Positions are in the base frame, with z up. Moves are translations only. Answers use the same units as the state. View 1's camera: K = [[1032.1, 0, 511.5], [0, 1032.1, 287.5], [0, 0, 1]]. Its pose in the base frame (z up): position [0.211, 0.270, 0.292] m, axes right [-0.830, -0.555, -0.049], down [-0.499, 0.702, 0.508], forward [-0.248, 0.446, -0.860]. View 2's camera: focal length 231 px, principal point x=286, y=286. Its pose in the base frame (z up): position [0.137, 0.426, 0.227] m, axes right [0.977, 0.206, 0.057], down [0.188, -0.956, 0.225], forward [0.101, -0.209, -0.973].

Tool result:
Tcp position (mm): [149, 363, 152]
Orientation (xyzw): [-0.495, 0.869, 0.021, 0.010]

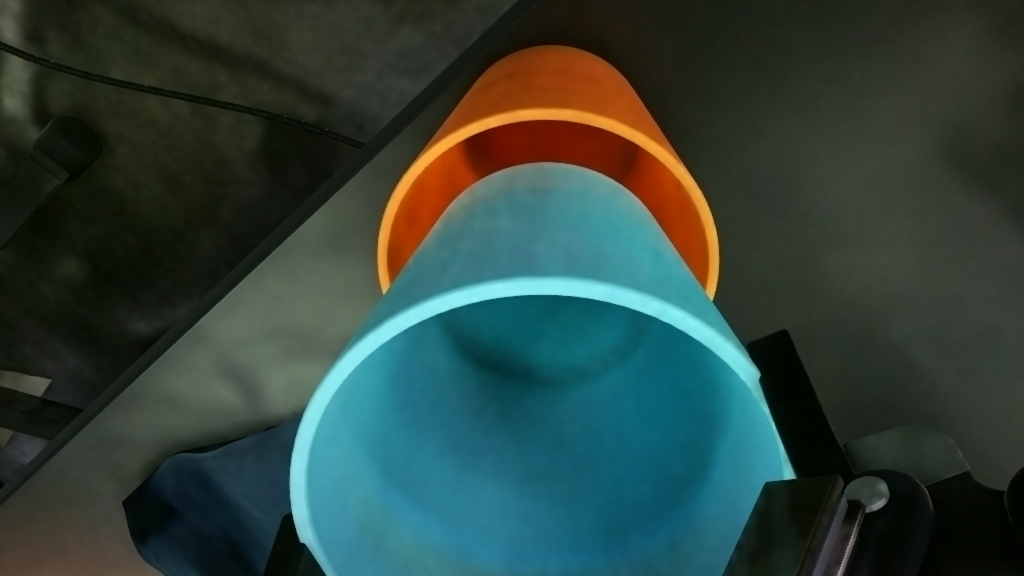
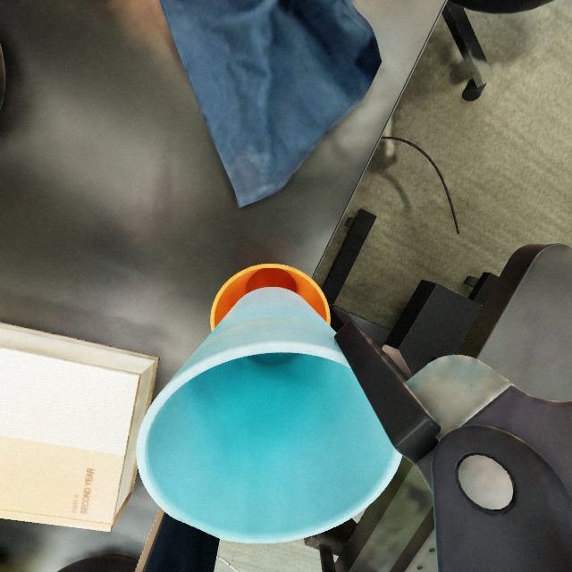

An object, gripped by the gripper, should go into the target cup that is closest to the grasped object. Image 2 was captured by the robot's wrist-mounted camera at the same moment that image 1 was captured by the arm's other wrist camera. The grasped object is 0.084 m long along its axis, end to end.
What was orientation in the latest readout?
[-0.495, 0.869, 0.021, 0.010]

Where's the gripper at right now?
[149, 363, 152]
